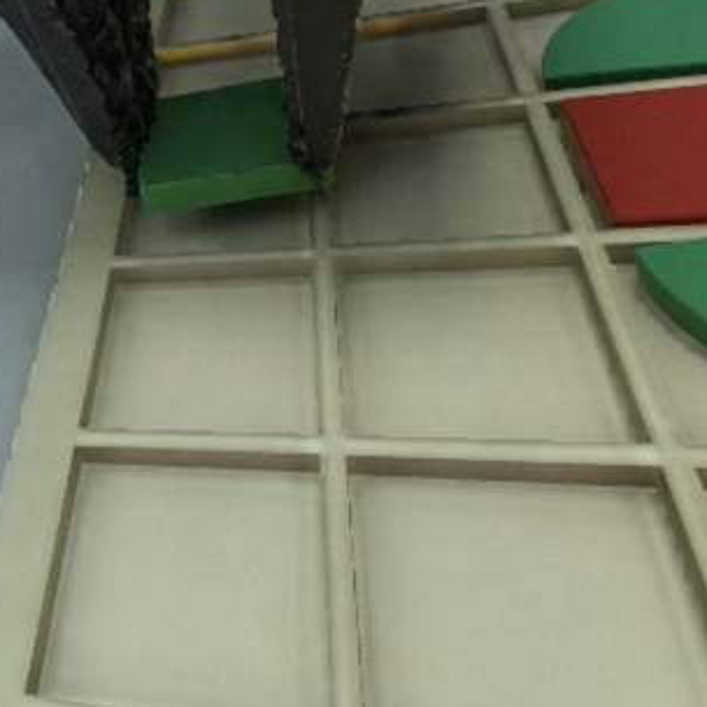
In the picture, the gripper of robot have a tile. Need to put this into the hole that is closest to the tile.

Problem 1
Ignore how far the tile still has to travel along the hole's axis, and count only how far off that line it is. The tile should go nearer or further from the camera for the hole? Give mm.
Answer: Nearer, 3.3 mm.
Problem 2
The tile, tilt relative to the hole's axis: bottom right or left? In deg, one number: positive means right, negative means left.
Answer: -3
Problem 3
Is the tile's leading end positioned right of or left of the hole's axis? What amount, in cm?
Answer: Right, 0.26 cm
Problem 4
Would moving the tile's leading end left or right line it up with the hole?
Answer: Left
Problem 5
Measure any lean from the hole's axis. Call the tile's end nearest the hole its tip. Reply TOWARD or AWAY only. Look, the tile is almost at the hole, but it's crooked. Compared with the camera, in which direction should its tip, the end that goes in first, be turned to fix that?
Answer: AWAY
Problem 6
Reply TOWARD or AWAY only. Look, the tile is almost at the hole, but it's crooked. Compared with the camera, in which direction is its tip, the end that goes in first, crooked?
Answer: TOWARD
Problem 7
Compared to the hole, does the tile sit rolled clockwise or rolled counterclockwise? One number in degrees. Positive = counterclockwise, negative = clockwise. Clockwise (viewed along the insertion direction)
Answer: 12
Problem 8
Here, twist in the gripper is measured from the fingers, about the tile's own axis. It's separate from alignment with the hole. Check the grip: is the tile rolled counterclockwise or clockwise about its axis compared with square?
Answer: Counterclockwise
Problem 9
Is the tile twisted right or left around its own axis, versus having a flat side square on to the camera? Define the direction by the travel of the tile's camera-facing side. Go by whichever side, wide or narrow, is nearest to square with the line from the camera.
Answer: Right
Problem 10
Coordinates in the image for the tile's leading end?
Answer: (223, 154)
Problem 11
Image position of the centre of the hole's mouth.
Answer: (213, 188)
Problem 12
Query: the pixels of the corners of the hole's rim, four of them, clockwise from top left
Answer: (134, 143), (306, 126), (313, 247), (112, 256)
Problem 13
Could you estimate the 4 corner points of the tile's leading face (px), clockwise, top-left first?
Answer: (133, 128), (292, 99), (335, 186), (145, 216)
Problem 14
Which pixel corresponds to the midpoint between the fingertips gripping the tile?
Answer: (223, 158)
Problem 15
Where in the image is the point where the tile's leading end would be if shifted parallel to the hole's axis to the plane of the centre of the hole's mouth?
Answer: (227, 172)
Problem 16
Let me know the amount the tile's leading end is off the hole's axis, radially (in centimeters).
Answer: 0.42 cm
